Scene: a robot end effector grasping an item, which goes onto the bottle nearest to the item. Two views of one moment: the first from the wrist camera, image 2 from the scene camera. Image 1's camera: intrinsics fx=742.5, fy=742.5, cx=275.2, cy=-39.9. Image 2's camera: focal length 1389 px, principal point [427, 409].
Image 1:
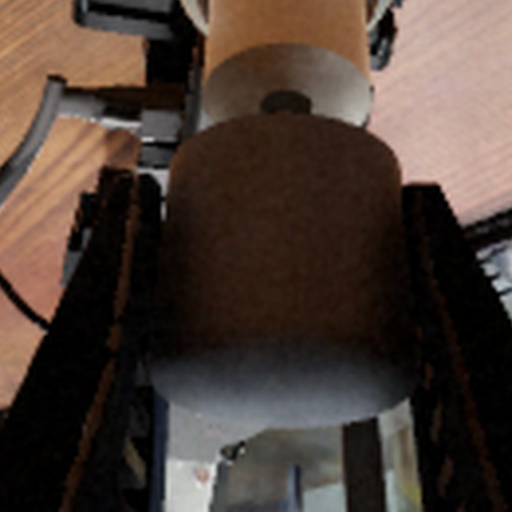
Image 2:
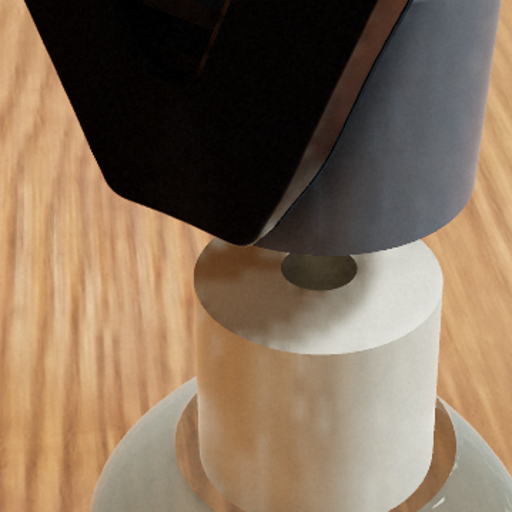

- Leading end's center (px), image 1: [284, 180]
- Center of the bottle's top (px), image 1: [286, 106]
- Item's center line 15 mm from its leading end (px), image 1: [284, 289]
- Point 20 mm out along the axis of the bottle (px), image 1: [285, 226]
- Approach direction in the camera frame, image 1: [0.02, -0.65, 0.76]
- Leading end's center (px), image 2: [314, 156]
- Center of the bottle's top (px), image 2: [319, 268]
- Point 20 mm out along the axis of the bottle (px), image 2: [321, 98]
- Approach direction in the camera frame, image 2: [-0.06, 0.74, 0.67]
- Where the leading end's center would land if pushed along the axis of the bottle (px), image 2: [313, 266]
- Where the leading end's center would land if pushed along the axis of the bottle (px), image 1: [285, 103]
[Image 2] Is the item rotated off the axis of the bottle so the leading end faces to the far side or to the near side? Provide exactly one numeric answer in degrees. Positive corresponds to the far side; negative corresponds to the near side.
1
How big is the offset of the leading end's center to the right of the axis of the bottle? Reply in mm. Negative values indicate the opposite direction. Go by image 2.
-0.6
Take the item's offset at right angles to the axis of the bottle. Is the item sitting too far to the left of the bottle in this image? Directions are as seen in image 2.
Yes
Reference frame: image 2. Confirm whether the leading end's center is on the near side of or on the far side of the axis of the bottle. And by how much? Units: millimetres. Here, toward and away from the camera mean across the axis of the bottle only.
0.2 mm to the far side
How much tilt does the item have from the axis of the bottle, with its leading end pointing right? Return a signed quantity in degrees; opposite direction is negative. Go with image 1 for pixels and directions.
0
